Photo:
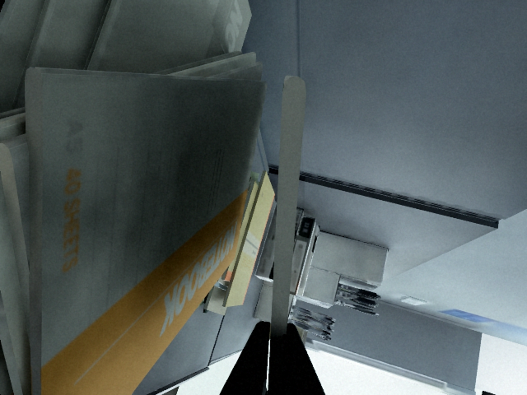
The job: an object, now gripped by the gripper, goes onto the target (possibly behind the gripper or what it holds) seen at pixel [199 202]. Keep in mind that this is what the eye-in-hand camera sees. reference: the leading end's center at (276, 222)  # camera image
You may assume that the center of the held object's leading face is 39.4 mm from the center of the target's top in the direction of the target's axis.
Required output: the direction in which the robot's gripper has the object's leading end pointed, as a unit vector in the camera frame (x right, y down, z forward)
[-1.00, -0.05, 0.04]
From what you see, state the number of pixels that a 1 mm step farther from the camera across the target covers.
0.7
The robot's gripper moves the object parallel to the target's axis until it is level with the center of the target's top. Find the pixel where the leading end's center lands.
(202, 202)
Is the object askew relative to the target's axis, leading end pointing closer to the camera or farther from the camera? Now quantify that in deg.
7° closer
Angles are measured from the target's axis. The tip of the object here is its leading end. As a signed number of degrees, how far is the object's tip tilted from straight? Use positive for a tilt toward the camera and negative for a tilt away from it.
+7°
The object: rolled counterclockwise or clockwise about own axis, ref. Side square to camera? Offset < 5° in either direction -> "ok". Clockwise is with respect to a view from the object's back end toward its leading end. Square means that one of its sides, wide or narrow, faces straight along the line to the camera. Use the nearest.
Counterclockwise
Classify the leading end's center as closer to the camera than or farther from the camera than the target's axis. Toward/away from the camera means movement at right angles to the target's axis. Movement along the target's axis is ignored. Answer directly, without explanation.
Farther
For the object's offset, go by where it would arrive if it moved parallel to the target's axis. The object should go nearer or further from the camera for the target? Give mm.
Nearer, 5.7 mm.
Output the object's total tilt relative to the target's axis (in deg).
14
